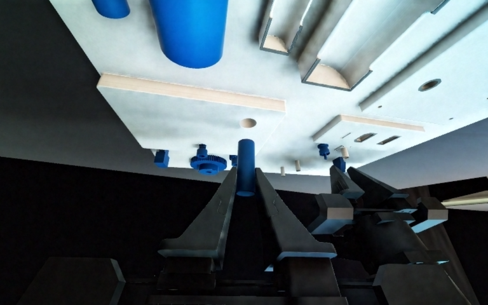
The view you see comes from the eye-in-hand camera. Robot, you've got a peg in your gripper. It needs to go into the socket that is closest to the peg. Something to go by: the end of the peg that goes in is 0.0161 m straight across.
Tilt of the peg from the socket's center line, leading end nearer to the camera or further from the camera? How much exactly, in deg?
further, 5°
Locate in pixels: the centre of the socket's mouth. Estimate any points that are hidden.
(248, 123)
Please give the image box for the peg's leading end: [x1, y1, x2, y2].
[238, 138, 254, 147]
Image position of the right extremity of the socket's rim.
(256, 123)
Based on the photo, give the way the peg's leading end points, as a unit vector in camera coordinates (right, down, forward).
[0.02, -0.87, 0.49]
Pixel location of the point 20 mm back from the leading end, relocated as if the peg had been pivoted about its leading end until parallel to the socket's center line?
(246, 162)
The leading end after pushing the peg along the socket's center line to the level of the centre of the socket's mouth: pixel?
(246, 125)
